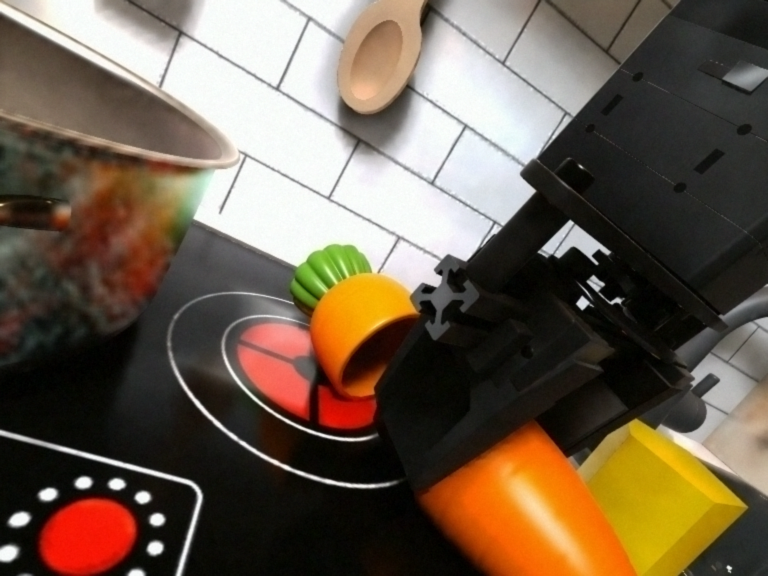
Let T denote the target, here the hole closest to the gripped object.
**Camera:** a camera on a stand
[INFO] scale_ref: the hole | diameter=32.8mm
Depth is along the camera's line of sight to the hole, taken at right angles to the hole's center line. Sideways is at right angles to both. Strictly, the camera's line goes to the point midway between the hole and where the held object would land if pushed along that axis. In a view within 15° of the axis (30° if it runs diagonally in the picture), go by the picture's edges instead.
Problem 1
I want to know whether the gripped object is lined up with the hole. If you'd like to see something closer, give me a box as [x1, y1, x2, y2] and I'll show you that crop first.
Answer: [150, 106, 620, 576]
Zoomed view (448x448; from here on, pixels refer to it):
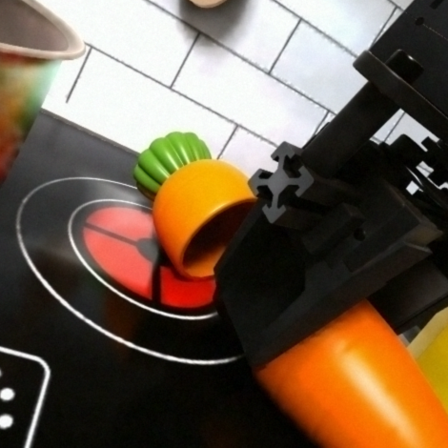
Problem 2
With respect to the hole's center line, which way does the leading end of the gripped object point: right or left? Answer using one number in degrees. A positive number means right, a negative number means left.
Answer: -4
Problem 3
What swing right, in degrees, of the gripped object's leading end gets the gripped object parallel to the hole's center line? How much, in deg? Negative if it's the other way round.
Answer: 4
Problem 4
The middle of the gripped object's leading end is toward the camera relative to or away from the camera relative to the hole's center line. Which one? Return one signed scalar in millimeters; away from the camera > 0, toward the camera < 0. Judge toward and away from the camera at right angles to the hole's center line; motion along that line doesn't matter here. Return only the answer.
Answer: 4
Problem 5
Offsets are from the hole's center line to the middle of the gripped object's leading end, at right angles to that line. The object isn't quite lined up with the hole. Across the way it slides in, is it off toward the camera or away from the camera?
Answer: away
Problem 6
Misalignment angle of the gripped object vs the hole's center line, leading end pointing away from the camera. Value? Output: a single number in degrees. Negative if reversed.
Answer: 10
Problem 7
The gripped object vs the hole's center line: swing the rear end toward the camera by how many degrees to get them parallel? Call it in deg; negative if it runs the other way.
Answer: -10
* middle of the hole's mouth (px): (228, 240)
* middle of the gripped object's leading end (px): (256, 277)
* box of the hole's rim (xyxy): [182, 201, 270, 276]
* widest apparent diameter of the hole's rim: 104 px
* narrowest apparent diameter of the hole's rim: 50 px
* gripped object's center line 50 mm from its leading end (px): (386, 424)
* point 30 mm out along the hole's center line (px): (285, 317)
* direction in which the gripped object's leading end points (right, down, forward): [-0.52, -0.47, 0.71]
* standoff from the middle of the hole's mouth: 14 mm
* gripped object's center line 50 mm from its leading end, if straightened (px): (376, 438)
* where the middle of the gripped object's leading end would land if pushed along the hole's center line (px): (232, 245)
